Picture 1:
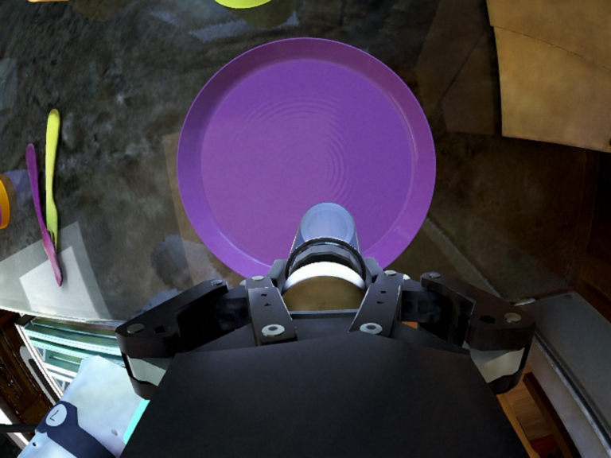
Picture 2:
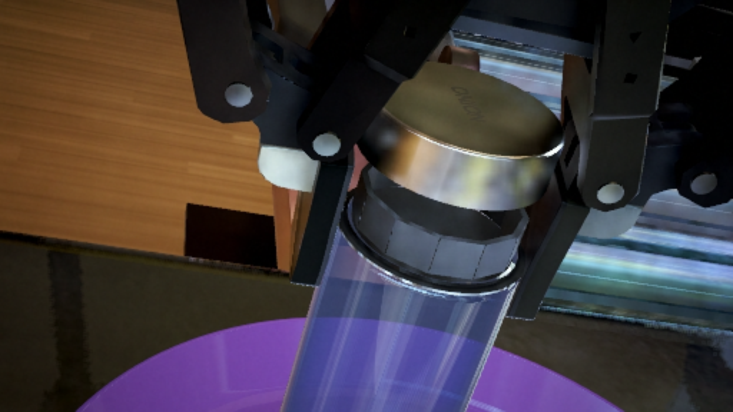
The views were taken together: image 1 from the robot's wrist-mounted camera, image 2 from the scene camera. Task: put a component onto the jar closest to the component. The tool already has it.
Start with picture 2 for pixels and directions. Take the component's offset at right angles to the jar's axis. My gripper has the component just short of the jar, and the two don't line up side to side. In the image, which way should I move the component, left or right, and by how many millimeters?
Right, 1.4 mm
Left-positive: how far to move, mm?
-1.4 mm
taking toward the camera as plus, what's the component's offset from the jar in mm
-5.3 mm
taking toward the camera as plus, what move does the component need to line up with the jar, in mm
+5.3 mm
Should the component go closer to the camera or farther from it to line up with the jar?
Closer
